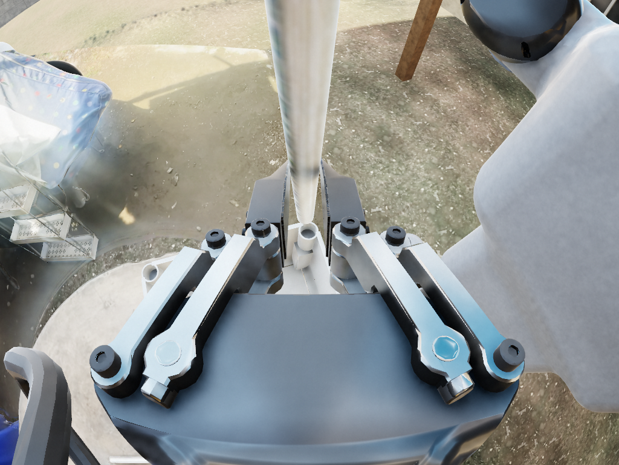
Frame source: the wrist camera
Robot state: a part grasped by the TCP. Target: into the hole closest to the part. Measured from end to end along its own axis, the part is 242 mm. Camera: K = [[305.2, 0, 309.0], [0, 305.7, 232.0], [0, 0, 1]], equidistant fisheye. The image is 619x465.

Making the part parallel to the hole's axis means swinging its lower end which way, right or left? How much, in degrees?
Left, 1.2 degrees
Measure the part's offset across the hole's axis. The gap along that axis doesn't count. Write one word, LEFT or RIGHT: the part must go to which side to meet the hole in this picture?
RIGHT
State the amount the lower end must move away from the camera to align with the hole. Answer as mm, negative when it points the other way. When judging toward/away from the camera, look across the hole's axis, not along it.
-4.3
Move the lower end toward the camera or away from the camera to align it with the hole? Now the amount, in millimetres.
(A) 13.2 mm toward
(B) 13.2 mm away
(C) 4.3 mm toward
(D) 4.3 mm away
C
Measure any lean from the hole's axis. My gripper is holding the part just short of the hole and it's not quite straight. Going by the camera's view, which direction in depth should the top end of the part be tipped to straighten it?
Away from the camera
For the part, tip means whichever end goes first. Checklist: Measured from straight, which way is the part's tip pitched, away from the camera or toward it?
The tip is pitched 14.3° away from the camera.
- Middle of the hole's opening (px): [308, 230]
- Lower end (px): [305, 216]
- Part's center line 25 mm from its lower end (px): [305, 209]
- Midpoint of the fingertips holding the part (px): [305, 160]
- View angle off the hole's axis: 22.6 degrees
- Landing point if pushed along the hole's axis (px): [304, 225]
